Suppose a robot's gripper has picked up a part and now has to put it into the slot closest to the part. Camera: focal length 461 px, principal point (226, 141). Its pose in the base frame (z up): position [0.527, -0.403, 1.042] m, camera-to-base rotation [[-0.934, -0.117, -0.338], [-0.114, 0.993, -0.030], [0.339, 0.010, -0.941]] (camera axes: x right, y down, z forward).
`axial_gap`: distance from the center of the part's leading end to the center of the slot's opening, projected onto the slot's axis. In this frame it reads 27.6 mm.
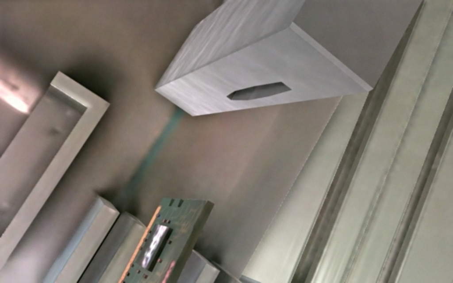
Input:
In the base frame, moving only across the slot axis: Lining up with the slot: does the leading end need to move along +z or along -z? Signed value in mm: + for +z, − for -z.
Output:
4
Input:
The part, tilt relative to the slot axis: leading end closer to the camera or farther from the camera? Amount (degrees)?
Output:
Farther, 6°
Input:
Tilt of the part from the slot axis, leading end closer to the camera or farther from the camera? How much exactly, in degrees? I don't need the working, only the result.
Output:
Farther, 6°
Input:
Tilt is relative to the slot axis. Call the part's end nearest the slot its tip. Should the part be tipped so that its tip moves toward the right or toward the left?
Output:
Its tip should move toward the right.
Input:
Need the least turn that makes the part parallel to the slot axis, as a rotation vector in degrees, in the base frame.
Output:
[-7, 3, -2]
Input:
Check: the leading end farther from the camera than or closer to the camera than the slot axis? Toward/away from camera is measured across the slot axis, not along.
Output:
Farther
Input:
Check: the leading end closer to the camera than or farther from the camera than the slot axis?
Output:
Farther
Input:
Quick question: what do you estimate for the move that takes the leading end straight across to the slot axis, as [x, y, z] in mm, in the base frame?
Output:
[0.5, -0.3, 4.2]
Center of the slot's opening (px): (253, 93)
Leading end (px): (185, 200)
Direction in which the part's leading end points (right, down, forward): [0.43, -0.86, 0.28]
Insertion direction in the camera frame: [0.51, -0.84, 0.17]
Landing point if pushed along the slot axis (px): (248, 96)
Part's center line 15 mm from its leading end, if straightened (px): (147, 261)
